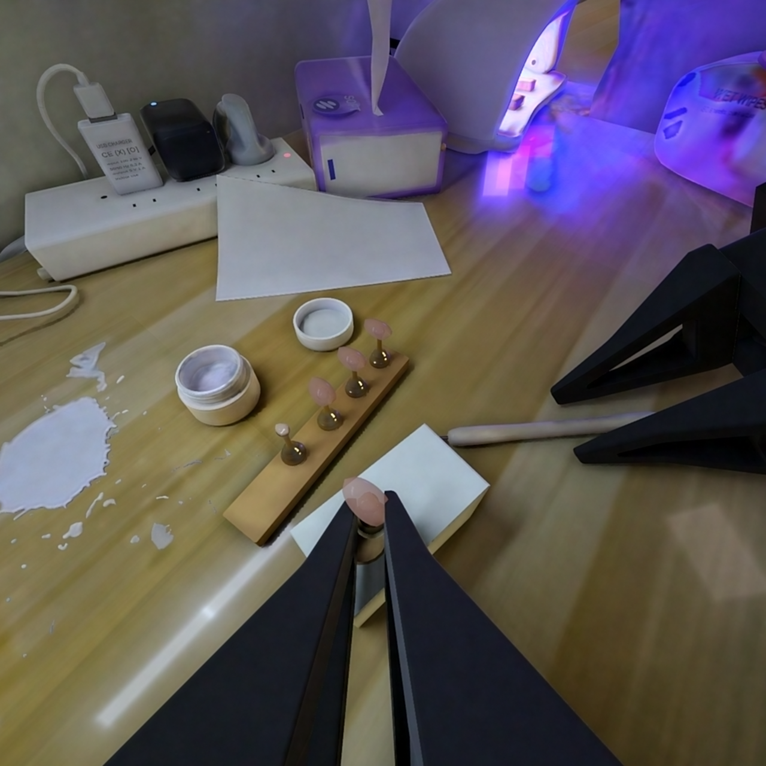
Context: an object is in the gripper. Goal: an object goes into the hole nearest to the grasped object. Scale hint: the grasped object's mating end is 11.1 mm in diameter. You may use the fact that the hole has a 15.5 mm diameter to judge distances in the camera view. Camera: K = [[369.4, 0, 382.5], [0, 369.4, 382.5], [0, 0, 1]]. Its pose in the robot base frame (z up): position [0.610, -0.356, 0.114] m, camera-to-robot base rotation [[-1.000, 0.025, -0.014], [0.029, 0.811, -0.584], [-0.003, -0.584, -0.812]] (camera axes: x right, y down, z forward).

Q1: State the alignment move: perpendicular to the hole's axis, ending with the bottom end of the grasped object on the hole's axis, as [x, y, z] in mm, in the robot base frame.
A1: [3.1, 3.6, 0.0]
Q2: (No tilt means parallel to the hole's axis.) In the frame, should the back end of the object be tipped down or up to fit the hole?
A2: up
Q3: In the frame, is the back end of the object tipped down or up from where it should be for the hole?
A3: down
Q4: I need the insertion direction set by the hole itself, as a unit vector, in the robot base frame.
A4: [0.00, 0.00, -1.00]
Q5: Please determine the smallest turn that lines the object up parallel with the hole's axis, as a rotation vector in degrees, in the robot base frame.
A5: [5, 0, 0]
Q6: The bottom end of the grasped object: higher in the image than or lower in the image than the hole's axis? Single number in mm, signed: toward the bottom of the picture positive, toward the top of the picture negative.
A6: -4
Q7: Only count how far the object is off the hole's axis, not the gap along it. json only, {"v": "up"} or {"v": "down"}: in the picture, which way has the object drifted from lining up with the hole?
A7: {"v": "up"}
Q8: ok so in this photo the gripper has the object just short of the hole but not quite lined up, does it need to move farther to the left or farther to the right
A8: farther to the left
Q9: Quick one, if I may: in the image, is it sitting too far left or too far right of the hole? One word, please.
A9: right
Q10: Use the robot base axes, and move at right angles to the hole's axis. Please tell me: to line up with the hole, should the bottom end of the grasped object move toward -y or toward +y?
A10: +y
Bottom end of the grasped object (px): (371, 519)
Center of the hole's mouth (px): (362, 534)
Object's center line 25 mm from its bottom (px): (368, 501)
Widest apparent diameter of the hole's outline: 53 px
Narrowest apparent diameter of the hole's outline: 49 px
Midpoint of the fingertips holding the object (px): (370, 510)
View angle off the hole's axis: 14°
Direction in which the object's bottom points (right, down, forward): [0.01, 0.51, 0.86]
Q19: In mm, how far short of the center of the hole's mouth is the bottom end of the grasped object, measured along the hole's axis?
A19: Can't tell exactly when looking along the axis: probably 0 to 5 mm. A side view would settle it.
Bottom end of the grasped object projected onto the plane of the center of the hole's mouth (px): (371, 522)
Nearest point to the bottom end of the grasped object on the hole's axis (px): (361, 532)
